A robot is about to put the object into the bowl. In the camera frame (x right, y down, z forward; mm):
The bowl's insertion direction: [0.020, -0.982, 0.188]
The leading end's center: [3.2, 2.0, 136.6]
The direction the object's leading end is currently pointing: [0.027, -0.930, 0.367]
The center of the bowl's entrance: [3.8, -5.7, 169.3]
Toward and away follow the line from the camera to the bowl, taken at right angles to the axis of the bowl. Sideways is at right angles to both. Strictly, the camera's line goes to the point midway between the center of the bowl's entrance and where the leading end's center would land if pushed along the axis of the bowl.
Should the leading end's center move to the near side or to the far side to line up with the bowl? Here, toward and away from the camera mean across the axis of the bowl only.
far side
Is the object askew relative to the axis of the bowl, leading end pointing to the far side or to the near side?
far side
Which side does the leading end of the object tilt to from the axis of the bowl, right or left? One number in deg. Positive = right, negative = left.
0.2
